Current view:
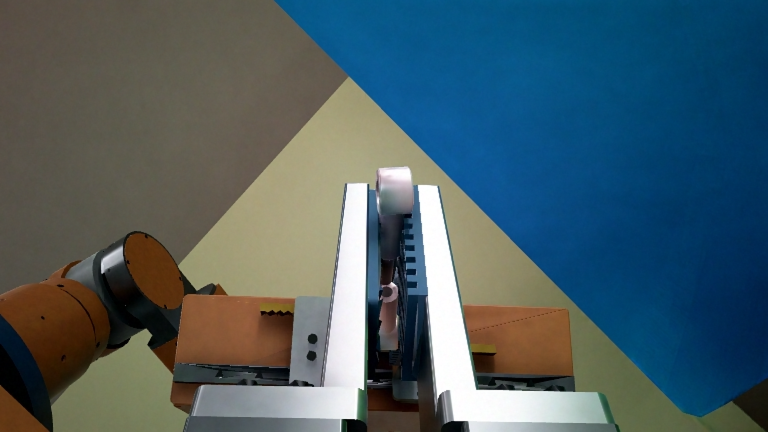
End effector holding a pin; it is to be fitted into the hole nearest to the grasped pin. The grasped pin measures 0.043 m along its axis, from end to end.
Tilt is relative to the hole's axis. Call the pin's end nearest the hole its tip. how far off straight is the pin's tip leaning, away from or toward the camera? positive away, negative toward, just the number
-2°
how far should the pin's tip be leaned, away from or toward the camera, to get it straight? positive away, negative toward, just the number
+2°
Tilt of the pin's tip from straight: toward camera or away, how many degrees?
Toward, 2°
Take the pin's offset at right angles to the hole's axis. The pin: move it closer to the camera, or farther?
Closer
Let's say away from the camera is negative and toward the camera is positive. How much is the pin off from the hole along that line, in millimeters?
-1.7 mm
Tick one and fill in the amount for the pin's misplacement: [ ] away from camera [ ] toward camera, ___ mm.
Away from camera, 1.7 mm
